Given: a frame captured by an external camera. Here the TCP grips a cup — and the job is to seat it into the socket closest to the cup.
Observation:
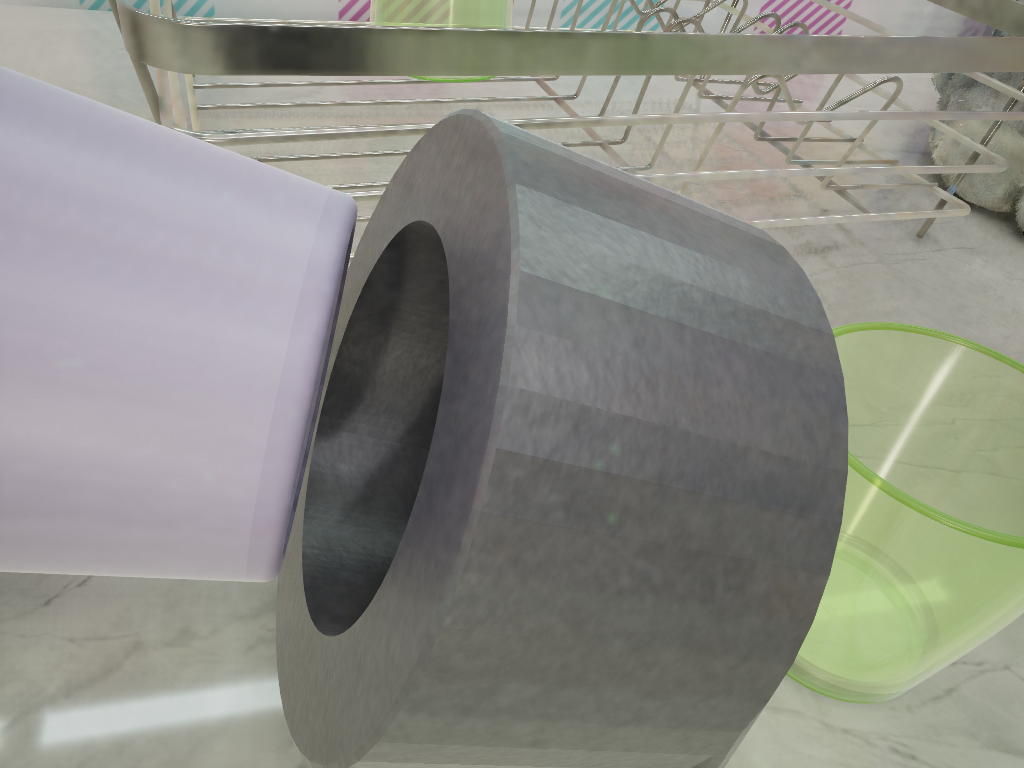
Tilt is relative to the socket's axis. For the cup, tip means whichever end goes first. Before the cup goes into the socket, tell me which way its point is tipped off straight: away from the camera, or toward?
Toward

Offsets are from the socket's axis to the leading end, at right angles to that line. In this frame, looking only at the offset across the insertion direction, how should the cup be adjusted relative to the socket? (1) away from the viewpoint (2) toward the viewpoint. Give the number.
1

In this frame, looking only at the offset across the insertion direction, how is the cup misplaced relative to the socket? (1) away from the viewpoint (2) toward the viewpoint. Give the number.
2

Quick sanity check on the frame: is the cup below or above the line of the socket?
Above
